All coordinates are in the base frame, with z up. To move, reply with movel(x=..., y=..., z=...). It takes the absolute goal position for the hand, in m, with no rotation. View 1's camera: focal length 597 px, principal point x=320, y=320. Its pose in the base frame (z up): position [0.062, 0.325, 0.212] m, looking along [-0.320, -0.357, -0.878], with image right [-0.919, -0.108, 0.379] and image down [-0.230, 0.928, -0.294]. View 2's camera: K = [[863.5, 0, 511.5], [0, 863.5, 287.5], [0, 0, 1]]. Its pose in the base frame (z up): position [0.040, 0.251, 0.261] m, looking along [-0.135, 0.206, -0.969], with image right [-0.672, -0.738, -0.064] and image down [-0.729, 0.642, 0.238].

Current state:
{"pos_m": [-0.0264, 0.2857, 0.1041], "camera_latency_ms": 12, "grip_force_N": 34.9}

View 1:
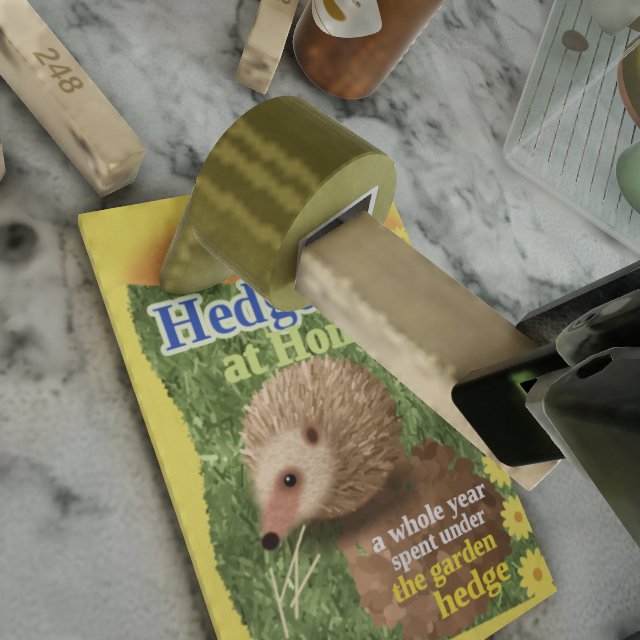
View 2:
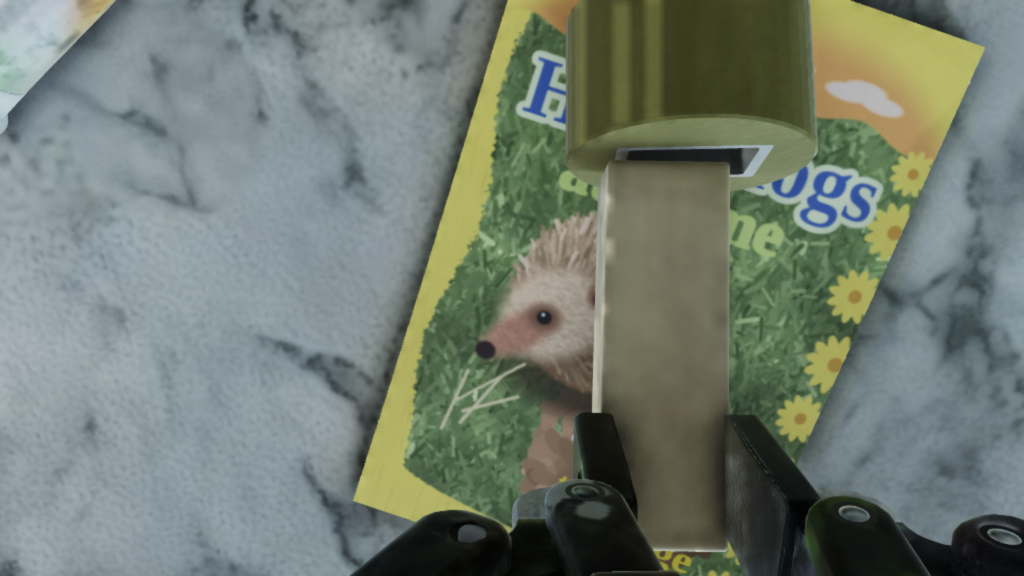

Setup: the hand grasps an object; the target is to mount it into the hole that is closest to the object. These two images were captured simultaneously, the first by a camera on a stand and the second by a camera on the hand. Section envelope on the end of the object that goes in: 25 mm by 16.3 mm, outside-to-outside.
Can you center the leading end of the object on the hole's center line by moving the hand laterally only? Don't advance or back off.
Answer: movel(x=-0.0307, y=0.2817, z=0.1028)
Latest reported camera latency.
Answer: 12 ms
